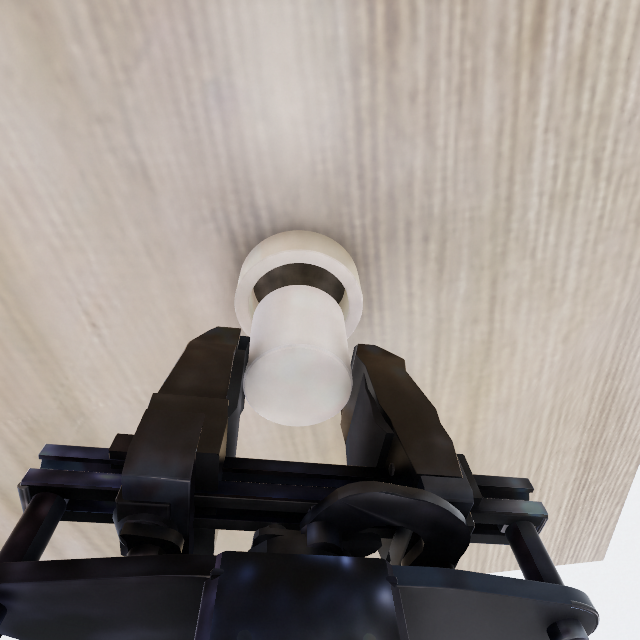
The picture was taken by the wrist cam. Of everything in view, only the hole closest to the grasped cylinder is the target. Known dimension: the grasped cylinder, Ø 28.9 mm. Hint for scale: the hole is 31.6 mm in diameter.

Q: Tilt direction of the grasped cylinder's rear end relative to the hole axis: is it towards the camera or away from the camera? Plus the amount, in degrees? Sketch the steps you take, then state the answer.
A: If it were straight, the grasped cylinder would be seen about 35° from end-on
It's seen about 34° from end-on
Its rear end leans 35 - 34 = 1° towards the camera, so its leading end points away from the camera
Answer: towards, 1 deg

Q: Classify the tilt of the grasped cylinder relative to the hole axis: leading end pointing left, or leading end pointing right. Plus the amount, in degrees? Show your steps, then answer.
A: Leading end at (298, 324)
30 mm back along its center line: (298, 388)
If it were straight, that would be at (298, 390)
The difference has a component of 0.0 px left
At about 3.82 px/mm, that's 0.0 / 3.82 = 0.0 mm
Its rear end leans asin(0.0 / 30) = 0° that way
Answer: 0 deg

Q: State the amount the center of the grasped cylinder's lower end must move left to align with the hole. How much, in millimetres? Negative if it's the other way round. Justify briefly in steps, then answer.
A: Leading end at (298, 324), hole at (299, 308)
Gap along the axis ≈ 3.8 mm
Pushed straight in, it lands at (298, 317)
Its miss has a component of 0.5 px left
Scale that way ≈ 3.12 px/mm
Offset = 0.5 / 3.12 = 0.2 mm
Answer: -0.2

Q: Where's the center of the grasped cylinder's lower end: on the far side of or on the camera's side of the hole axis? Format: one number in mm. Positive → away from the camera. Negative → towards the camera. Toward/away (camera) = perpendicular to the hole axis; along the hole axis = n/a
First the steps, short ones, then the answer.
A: Leading end at (298, 324), hole at (299, 308)
Gap along the axis ≈ 3.8 mm
Pushed straight in, it lands at (298, 317)
Its miss has a component of 9.2 px away from the camera
Scale that way ≈ 2.6 px/mm
Offset = 9.2 / 2.6 = 3.5 mm
Answer: 3.5
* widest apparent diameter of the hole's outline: 100 px
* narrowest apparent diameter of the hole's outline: 84 px
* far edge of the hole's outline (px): (298, 348)
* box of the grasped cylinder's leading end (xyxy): [252, 284, 344, 360]
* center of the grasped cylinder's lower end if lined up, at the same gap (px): (299, 315)
